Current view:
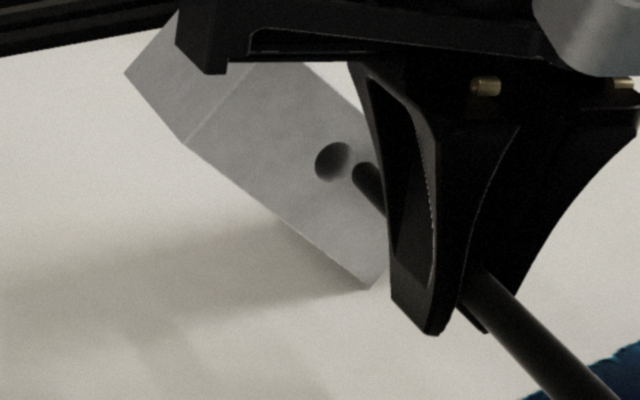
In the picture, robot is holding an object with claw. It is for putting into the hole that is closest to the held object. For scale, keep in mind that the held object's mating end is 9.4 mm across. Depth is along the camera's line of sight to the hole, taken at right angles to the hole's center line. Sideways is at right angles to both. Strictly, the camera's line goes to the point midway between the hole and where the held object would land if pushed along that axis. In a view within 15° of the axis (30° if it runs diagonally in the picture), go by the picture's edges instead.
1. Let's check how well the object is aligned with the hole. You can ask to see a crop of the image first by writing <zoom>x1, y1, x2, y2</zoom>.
<zoom>280, 90, 430, 240</zoom>
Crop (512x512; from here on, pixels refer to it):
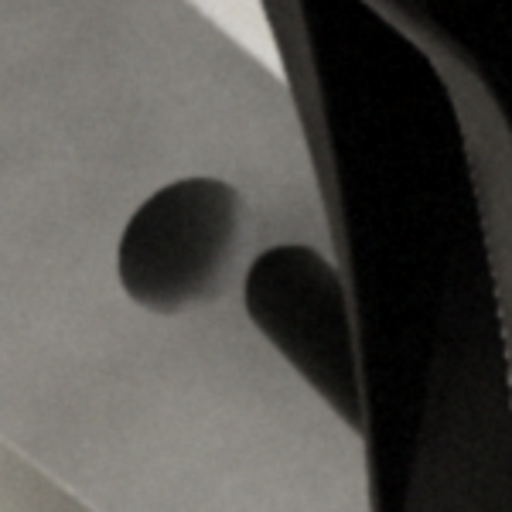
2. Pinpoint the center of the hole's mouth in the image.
(187, 246)
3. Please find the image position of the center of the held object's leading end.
(270, 269)
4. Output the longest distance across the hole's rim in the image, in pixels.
151 px
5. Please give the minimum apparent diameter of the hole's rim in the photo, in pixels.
121 px
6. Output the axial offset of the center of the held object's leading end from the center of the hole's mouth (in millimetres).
1.9 mm
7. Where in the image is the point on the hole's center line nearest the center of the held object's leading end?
(196, 256)
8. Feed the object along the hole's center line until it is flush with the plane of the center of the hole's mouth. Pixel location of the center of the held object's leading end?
(260, 259)
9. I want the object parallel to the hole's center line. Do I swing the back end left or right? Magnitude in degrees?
0°
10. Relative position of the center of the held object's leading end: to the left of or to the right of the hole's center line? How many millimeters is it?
Right, 3.6 mm
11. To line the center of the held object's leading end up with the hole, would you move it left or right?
Left
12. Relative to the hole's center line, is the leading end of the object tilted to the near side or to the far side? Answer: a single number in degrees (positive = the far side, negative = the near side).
0
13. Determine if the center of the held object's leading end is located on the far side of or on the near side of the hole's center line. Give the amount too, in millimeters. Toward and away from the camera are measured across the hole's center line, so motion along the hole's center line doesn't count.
Far side, 6.3 mm
